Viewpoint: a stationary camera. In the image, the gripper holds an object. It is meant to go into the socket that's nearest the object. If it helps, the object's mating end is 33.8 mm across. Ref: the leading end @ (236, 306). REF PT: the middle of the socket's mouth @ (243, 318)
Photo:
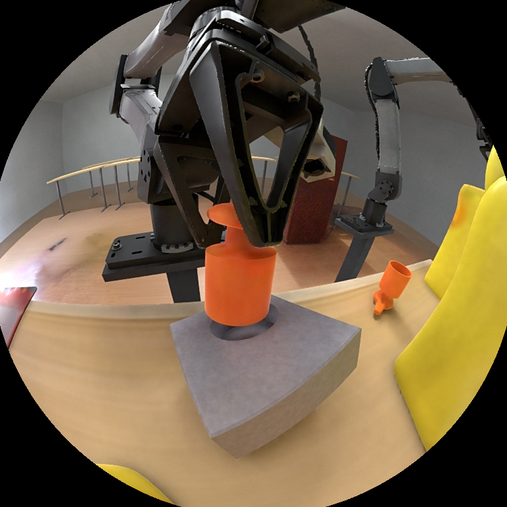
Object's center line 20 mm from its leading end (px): (237, 270)
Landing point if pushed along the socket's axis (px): (240, 318)
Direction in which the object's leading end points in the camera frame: [-0.05, 0.97, 0.26]
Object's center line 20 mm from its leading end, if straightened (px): (226, 270)
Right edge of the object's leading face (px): (267, 304)
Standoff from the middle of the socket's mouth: 7.2 mm
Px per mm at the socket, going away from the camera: 0.9
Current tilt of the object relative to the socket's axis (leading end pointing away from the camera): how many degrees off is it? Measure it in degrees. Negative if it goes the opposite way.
6.5
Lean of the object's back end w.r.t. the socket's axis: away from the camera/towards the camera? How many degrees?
6.5 deg towards
